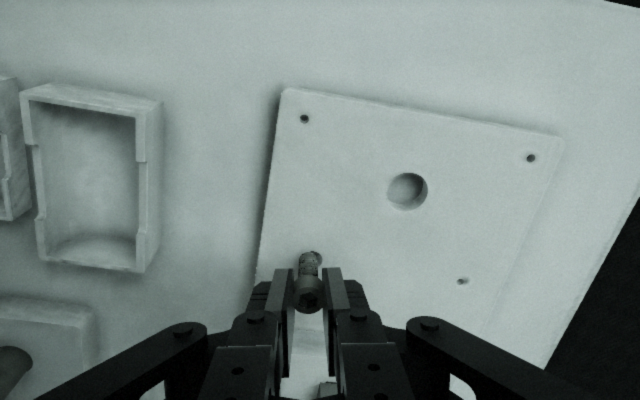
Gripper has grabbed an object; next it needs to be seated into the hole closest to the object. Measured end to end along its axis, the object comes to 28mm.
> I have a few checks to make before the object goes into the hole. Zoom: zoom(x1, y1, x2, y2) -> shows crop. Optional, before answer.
zoom(270, 210, 370, 310)
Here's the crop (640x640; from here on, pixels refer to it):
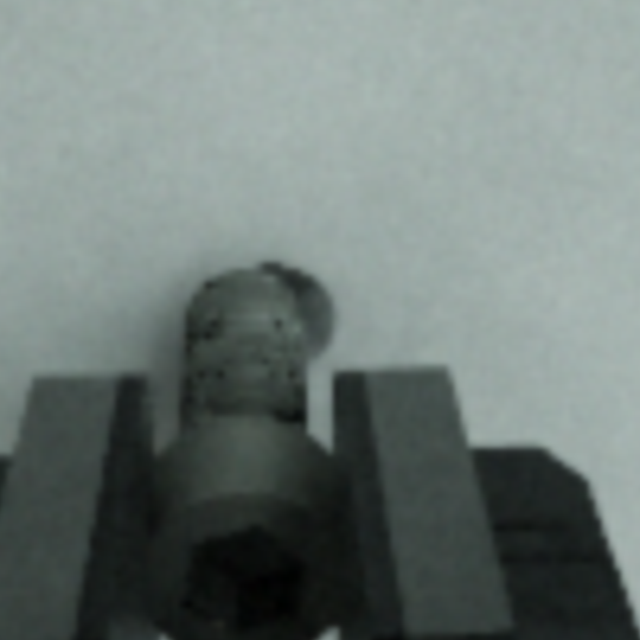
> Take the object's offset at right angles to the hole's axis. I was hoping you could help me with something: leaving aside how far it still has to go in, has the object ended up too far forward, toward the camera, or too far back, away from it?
forward
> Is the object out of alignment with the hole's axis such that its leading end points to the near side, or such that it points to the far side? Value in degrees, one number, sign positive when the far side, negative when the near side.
1
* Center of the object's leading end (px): (244, 320)
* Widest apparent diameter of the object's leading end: 120 px
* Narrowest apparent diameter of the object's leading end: 101 px
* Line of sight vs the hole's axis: 33 degrees
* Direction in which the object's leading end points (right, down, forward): [-0.03, -0.40, 0.92]
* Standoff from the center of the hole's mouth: 2.6 mm
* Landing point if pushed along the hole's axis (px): (244, 299)
